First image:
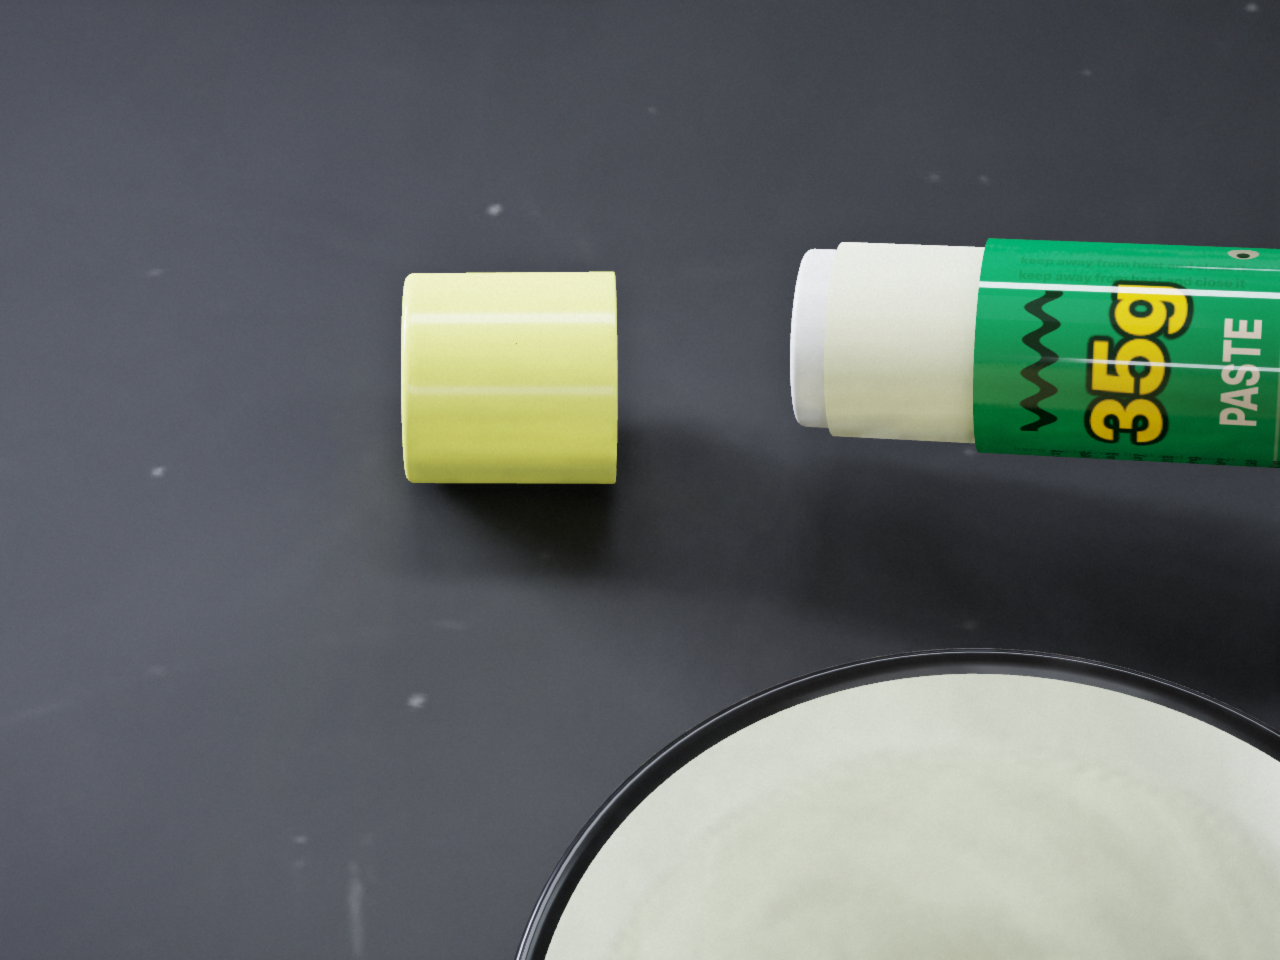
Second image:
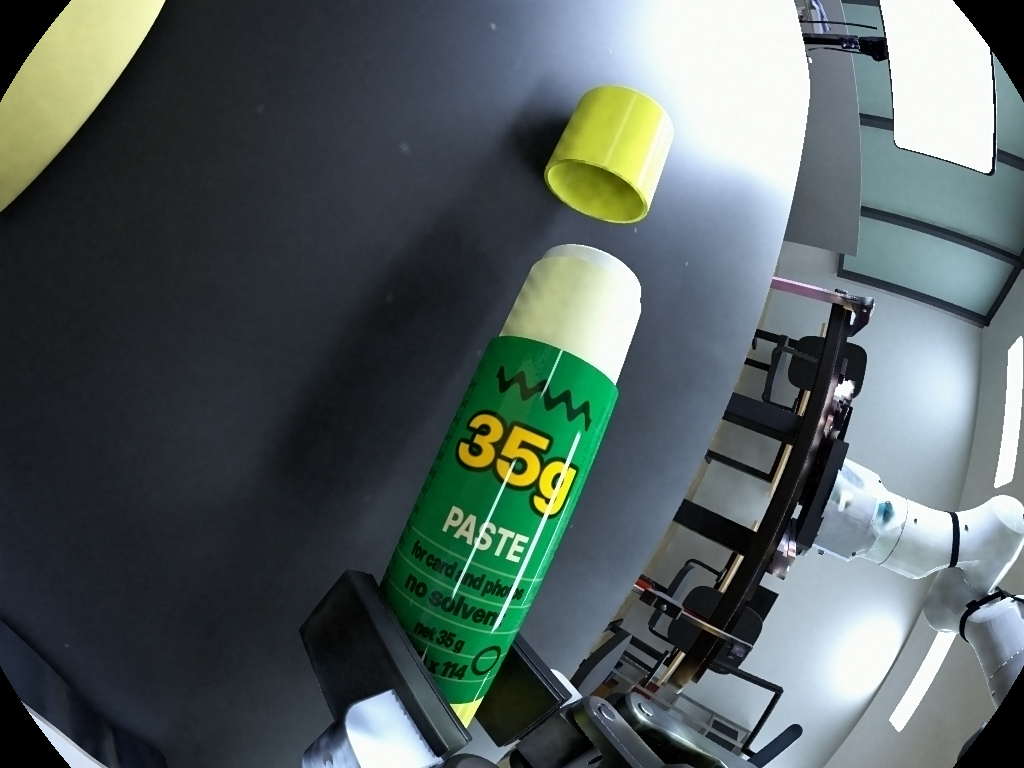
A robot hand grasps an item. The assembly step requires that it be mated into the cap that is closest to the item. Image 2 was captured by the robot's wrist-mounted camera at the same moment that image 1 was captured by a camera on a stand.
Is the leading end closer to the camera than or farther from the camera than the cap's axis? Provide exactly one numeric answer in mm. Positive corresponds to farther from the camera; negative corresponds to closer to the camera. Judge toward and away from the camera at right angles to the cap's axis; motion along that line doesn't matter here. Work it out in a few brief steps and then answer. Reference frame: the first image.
The first image: leading end at (803, 337), cap at (614, 377)
The second image: leading end at (591, 277), cap at (595, 193)
Let g be the gap along the axis, d the offset away from the first image's camera, and s the offset downward in the first image
s ≈ -5.6 mm
In the first image it looks 26.3 mm out along the axis: 1.0 g - 0.02 d = 26.3
In the second image it looks 18.6 mm out along the axis: 0.88 g + 0.48 d - 0.06 s = 18.6
Solving: g = 26.1 mm, d = -9.8 mm
Final answer: -9.8
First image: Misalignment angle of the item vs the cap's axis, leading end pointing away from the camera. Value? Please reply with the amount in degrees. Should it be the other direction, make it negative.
14
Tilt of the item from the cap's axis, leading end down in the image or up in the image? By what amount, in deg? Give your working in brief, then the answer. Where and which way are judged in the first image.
Leading end at (803, 337)
50 mm back along its center line: (1166, 353)
If it were straight, that would be at (1159, 336)
The difference has a component of 17.2 px down in the image
At about 7.25 px/mm, that's 17.2 / 7.25 = 2.4 mm
Its tail end leans asin(2.4 / 50) = 3° that way, so its leading end points up in the image
Final answer: up, 3°
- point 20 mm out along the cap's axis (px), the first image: (755, 377)
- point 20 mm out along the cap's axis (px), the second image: (569, 255)
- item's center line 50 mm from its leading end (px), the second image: (505, 480)
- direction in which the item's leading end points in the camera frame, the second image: [0.40, -0.89, 0.23]
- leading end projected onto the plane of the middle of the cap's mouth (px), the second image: (626, 189)
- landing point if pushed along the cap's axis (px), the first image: (616, 337)
